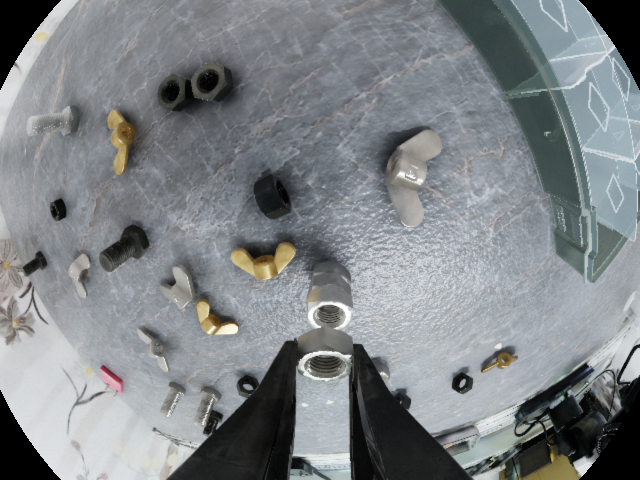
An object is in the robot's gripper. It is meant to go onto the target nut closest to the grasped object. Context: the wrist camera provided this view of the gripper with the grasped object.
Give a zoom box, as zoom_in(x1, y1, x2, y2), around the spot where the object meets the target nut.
zoom_in(250, 250, 390, 390)
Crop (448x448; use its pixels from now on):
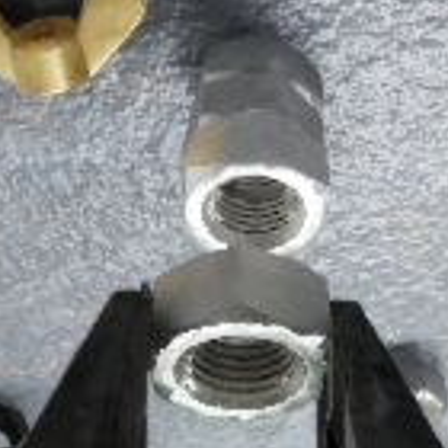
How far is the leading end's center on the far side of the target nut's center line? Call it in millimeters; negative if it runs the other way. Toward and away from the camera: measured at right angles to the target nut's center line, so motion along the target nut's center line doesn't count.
-1.4
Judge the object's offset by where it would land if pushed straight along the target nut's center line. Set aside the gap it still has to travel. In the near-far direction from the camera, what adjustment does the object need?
Move it farther from the camera.
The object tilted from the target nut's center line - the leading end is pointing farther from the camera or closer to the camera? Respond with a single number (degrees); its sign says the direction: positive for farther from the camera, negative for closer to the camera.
0
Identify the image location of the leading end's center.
(241, 304)
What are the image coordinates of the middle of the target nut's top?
(252, 214)
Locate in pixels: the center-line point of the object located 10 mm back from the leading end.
(240, 358)
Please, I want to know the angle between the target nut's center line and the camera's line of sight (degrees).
42°
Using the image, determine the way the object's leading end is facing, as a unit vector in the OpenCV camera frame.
[0.02, -0.40, 0.92]
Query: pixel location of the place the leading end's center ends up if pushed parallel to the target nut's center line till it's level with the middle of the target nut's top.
(244, 208)
